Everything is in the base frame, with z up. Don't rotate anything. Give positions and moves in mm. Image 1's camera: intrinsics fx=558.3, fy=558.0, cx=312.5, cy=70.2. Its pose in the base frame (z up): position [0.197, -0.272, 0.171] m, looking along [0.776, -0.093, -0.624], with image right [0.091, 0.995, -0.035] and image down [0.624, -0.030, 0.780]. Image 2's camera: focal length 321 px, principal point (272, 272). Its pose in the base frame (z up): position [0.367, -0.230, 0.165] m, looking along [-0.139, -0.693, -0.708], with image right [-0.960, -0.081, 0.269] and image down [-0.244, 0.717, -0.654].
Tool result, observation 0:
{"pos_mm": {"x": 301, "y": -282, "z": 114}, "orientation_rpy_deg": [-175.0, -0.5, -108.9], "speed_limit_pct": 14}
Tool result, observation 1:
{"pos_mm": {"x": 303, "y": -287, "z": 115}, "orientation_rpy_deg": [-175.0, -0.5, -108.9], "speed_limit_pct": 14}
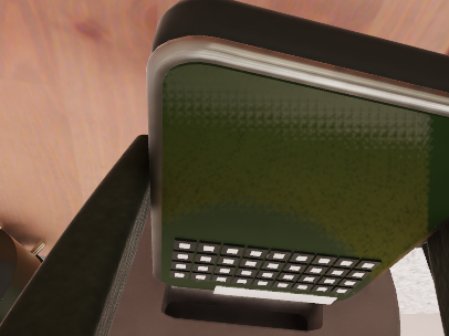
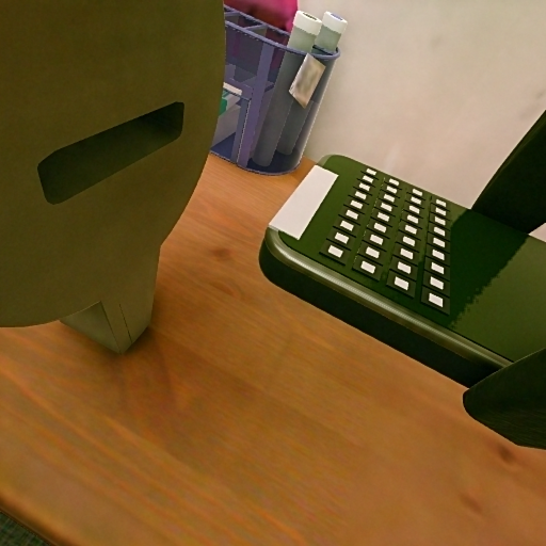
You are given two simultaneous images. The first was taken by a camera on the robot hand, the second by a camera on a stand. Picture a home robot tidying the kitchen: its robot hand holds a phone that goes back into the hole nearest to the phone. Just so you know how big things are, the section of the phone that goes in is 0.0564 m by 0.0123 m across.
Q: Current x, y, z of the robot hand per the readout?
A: {"x": 303, "y": -287, "z": 115}

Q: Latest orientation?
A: [-175.0, -0.5, -108.9]

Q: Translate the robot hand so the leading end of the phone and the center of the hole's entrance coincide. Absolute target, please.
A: {"x": 351, "y": -300, "z": 109}
